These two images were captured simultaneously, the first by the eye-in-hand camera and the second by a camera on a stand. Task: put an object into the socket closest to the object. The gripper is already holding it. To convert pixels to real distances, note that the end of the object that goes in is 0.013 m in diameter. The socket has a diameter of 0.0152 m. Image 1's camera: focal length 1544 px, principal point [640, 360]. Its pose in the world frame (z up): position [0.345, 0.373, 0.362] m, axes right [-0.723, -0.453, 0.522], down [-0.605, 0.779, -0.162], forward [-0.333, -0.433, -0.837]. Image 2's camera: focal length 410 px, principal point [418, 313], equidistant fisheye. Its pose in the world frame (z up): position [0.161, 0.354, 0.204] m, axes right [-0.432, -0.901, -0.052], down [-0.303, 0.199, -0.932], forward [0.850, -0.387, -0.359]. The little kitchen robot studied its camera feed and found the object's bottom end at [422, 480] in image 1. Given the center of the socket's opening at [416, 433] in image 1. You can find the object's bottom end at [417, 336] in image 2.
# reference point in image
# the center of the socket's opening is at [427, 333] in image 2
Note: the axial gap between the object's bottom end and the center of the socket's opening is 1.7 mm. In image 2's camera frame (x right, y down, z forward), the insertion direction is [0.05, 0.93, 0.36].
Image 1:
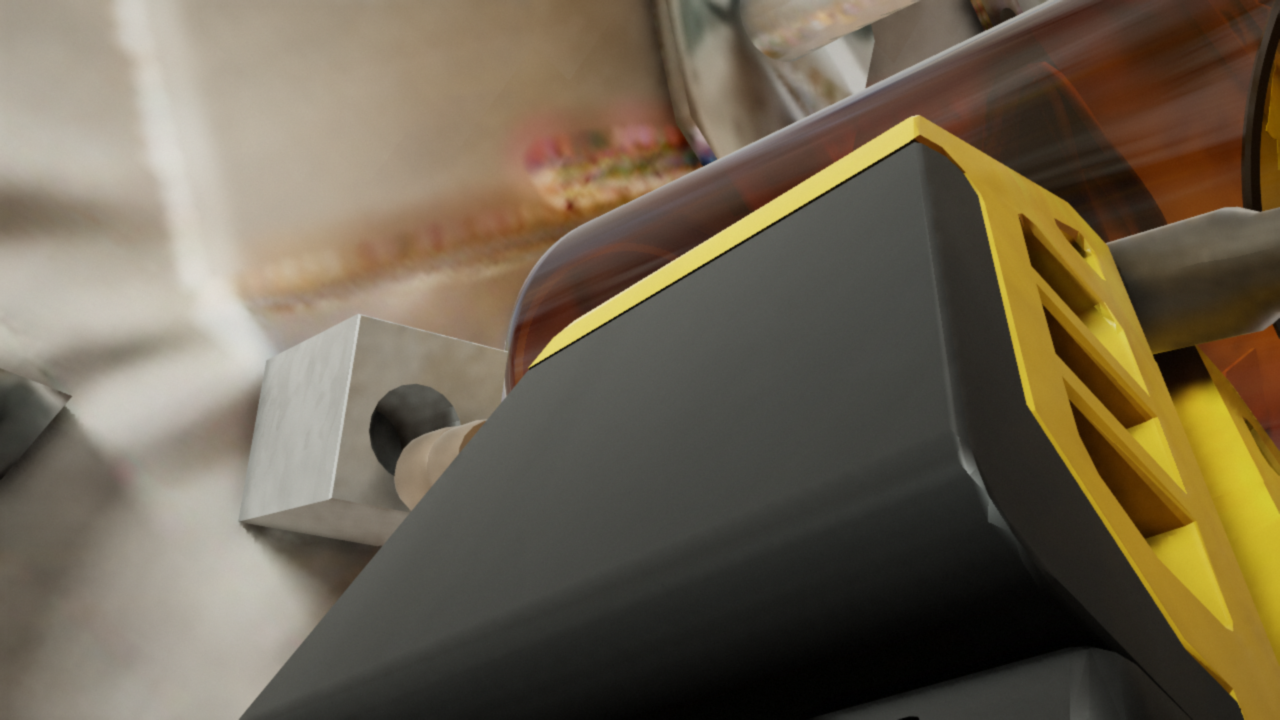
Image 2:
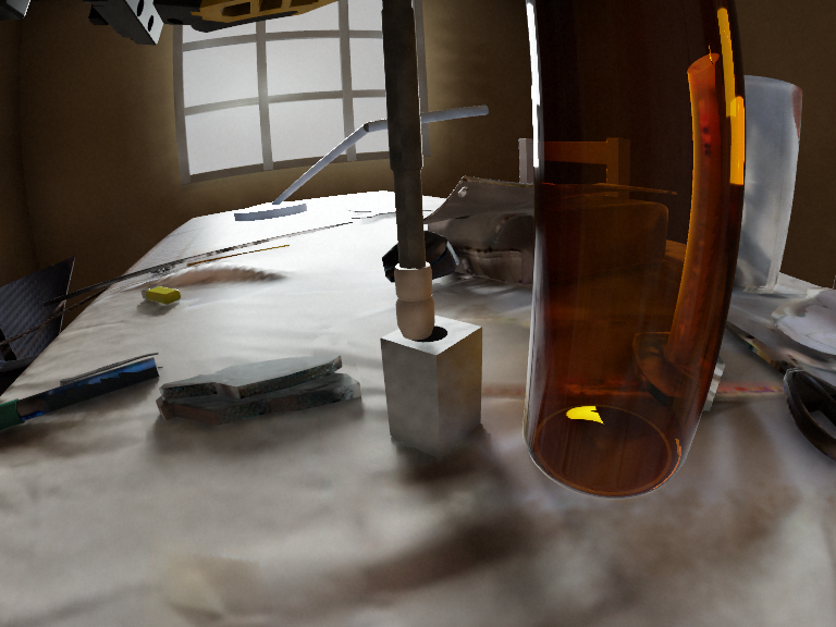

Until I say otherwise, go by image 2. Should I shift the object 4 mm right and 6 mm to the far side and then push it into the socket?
Yes. It's already straight, so go ahead.
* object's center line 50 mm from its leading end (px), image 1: [581, 439]
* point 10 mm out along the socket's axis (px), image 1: [443, 424]
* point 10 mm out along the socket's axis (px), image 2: [425, 307]
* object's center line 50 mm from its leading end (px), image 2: [408, 191]
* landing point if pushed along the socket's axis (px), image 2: [417, 341]
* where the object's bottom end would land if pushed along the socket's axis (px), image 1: [417, 481]
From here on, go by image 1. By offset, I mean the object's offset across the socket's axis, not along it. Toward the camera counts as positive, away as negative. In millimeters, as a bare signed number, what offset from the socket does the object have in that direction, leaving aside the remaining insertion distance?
2
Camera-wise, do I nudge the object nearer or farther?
farther
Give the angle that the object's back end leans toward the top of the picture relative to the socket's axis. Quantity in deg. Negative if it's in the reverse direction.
0
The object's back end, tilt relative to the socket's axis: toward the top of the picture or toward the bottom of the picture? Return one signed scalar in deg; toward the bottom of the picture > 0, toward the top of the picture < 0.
0
